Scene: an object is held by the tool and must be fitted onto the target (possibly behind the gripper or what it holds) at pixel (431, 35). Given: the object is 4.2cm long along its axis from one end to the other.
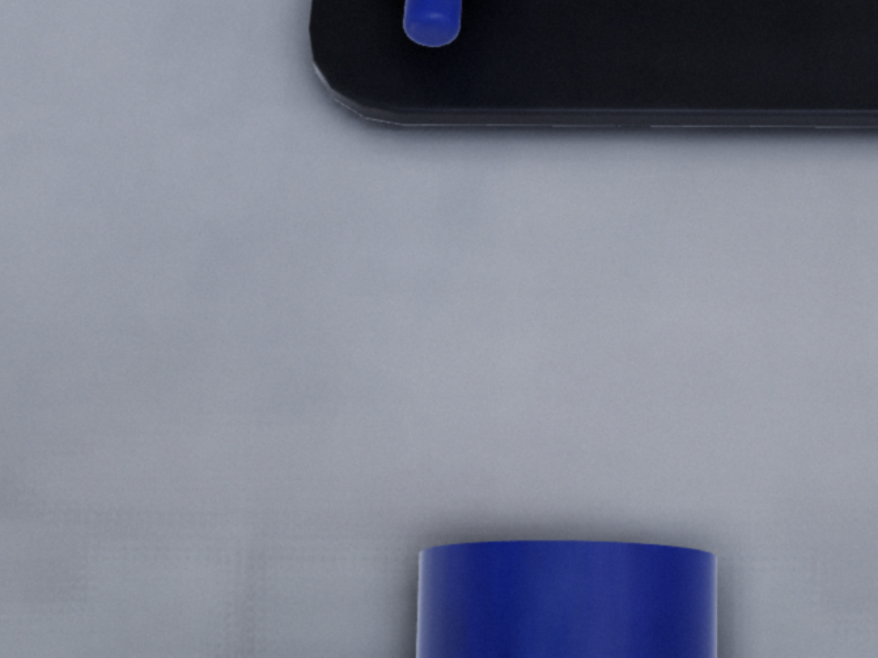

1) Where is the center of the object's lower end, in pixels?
[568, 556]
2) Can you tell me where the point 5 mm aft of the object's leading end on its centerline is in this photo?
[566, 638]
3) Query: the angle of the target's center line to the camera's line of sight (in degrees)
57°
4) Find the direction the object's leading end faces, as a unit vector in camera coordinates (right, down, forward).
[0.01, -0.93, 0.37]
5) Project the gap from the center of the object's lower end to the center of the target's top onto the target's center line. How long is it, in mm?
40 mm
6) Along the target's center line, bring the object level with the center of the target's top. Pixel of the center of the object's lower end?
[571, 38]
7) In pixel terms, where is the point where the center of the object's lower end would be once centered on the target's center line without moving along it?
[397, 555]
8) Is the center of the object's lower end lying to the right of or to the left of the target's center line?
Right
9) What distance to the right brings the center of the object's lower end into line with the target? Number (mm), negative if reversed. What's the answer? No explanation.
-11
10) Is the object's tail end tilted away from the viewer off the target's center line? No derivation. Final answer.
Yes
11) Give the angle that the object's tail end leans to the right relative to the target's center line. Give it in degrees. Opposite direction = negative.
0
